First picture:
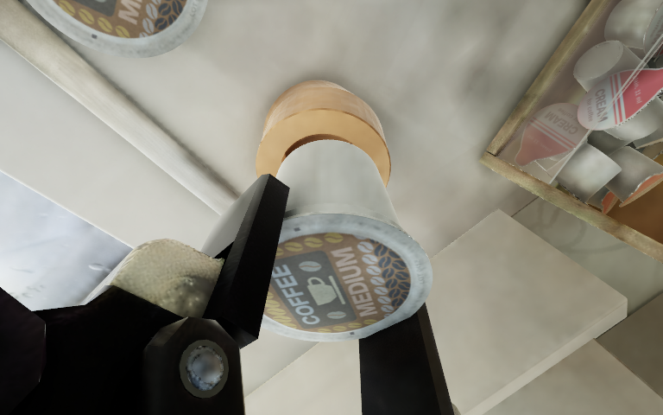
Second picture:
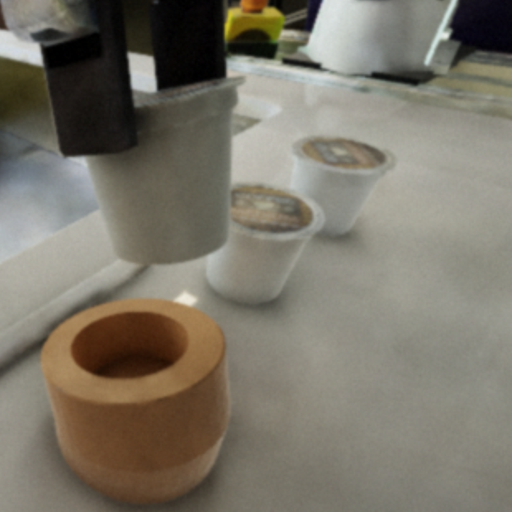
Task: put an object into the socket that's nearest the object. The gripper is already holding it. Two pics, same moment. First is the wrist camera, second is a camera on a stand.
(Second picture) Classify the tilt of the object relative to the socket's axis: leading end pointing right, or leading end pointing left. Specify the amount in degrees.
0 deg
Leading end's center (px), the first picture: (328, 184)
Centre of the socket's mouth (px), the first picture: (323, 173)
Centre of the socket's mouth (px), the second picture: (127, 341)
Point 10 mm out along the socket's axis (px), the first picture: (323, 186)
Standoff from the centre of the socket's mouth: 34.4 mm
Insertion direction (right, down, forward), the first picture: [0.00, -0.63, 0.77]
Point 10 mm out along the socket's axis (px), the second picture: (123, 316)
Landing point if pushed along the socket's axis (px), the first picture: (328, 139)
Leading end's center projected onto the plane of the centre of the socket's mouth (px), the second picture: (179, 333)
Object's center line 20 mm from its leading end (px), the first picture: (328, 223)
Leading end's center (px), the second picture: (168, 241)
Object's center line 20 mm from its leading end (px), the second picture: (160, 181)
